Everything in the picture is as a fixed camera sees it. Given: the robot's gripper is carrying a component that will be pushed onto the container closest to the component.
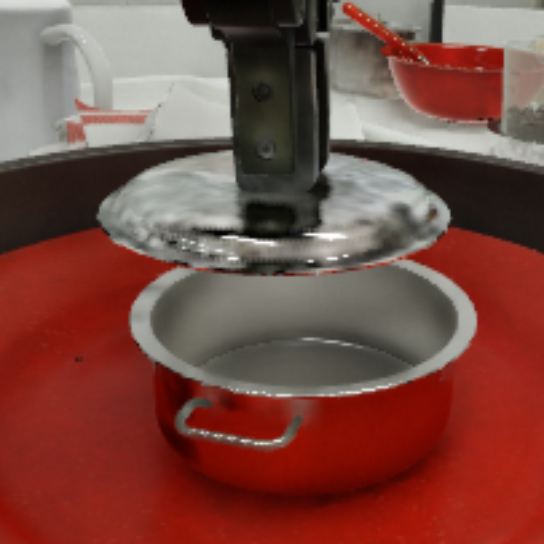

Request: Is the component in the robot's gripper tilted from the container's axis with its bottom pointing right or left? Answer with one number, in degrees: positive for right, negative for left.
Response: 0
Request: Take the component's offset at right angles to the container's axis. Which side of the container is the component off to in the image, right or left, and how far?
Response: Left, 8 mm
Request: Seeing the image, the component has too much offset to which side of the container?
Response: The left
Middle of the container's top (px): (308, 305)
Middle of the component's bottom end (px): (280, 209)
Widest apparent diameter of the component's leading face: 351 px
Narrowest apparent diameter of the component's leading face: 112 px
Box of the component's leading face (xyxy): [98, 164, 449, 276]
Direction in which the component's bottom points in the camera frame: [-0.06, 0.92, 0.38]
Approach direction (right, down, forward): [-0.06, 0.92, 0.38]
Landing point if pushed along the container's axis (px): (280, 300)
